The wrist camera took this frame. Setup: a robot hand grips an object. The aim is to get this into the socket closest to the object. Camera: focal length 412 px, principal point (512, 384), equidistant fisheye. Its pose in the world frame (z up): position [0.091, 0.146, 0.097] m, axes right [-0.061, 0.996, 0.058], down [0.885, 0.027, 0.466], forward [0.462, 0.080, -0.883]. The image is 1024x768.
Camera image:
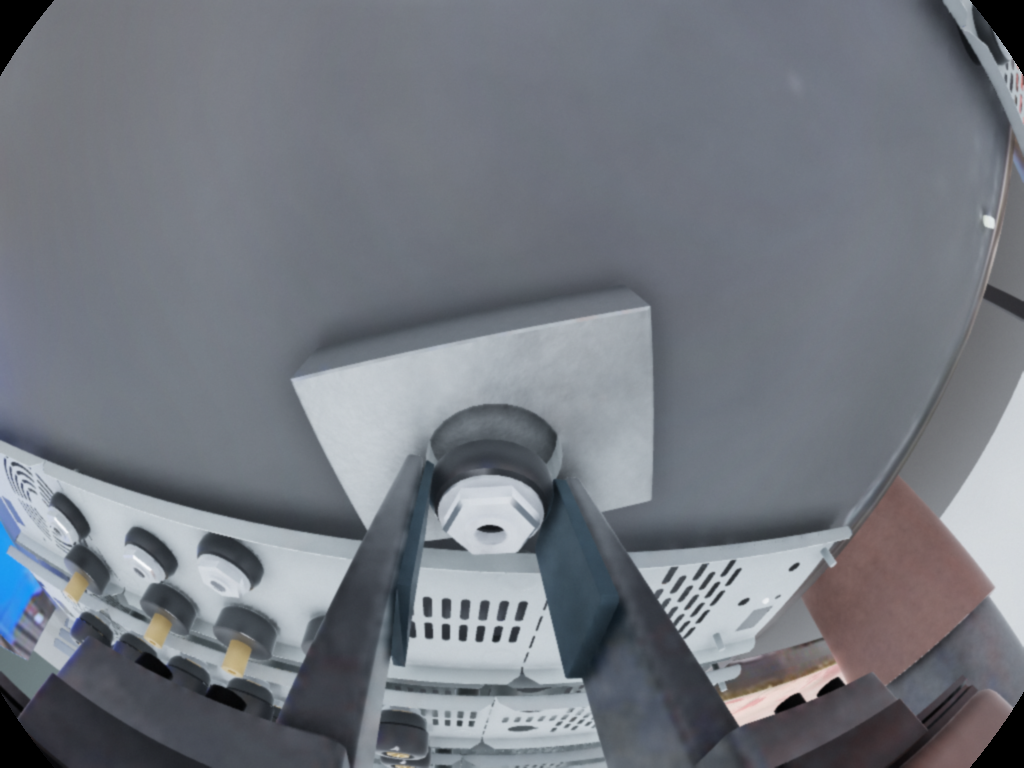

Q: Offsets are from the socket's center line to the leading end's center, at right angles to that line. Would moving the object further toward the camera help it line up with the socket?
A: Yes
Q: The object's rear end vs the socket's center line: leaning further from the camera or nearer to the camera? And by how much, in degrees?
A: further, 1°
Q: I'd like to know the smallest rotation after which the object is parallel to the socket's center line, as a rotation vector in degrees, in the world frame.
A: [-2, -1, 0]
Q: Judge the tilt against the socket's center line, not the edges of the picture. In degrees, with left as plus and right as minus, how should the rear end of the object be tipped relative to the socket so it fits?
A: -2°
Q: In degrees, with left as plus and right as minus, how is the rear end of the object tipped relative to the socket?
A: +2°
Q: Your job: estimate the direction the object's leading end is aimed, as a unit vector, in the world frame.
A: [-0.03, 0.04, -1.00]
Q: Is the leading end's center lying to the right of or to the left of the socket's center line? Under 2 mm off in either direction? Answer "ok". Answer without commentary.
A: ok
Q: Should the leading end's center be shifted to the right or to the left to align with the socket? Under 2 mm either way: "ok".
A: ok
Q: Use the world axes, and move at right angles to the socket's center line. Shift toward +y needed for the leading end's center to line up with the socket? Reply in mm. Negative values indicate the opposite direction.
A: 0.6
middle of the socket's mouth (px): (494, 462)
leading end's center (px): (491, 487)
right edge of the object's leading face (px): (552, 486)
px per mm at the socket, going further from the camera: 3.2
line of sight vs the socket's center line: 39°
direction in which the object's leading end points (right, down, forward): [-0.02, -0.49, 0.87]
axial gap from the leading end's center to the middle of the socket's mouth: 4.0 mm
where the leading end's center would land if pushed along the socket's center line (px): (491, 477)
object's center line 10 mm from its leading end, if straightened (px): (492, 517)
